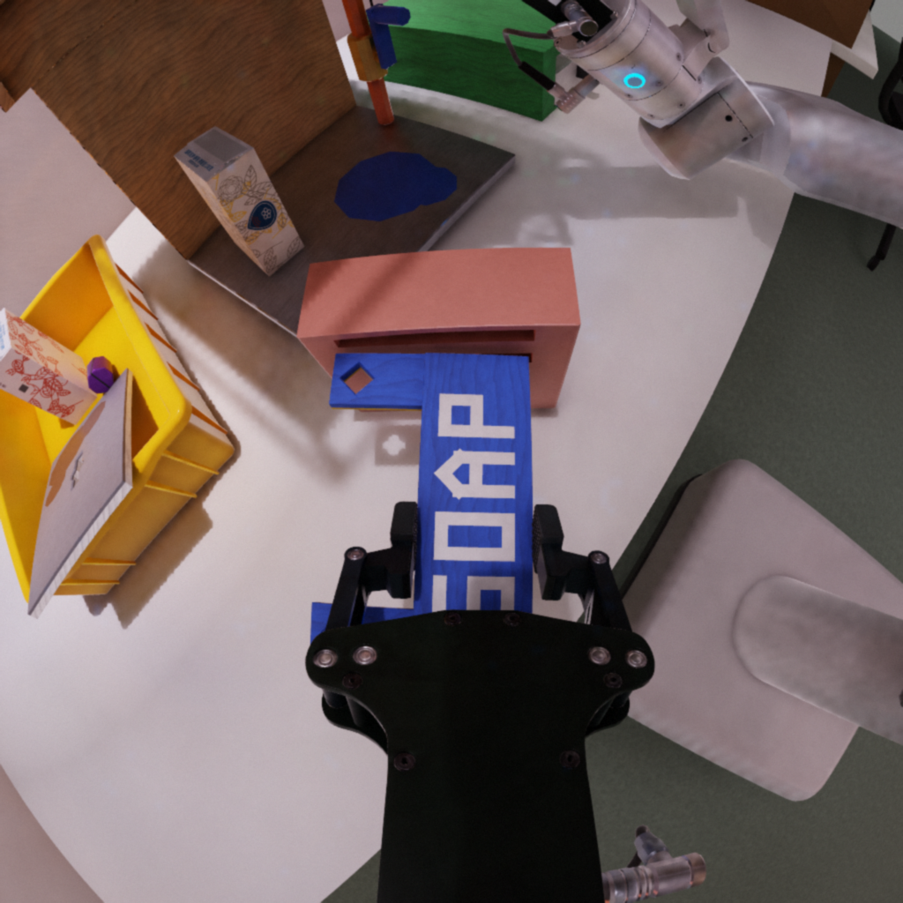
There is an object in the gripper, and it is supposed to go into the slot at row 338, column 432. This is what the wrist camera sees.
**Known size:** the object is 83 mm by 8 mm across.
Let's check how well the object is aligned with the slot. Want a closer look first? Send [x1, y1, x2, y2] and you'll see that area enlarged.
[120, 240, 600, 720]
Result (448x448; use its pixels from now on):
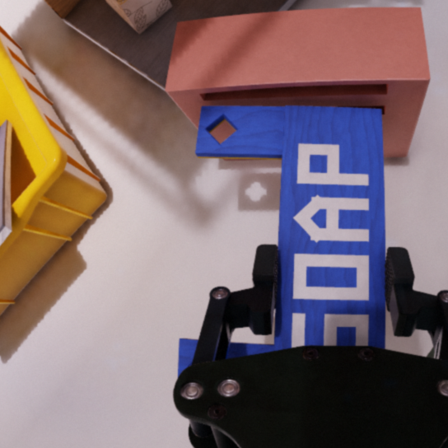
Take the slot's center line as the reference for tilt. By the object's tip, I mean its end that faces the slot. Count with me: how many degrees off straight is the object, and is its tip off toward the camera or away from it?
2 degrees, away from the camera.
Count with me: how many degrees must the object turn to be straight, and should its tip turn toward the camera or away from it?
2 degrees, toward the camera.
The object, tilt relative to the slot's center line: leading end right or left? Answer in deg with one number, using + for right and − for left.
1
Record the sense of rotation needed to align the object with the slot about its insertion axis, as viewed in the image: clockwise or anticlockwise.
anticlockwise
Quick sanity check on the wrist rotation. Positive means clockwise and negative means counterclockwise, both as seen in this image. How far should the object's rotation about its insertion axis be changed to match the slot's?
-6°
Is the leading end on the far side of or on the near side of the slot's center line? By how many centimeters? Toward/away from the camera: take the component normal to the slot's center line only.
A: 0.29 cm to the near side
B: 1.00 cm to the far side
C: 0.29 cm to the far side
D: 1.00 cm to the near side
B
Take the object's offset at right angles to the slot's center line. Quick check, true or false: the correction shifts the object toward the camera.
True
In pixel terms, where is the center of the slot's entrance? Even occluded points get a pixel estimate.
x=291, y=91
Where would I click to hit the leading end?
x=290, y=109
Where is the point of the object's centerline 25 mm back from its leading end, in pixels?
x=288, y=159
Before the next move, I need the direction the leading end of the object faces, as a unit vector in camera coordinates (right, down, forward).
[0.03, -0.96, 0.28]
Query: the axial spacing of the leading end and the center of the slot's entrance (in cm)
0.38 cm
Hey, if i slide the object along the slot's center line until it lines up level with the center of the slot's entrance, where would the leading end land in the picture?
x=290, y=102
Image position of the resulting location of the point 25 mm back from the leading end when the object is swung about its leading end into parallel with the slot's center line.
x=289, y=160
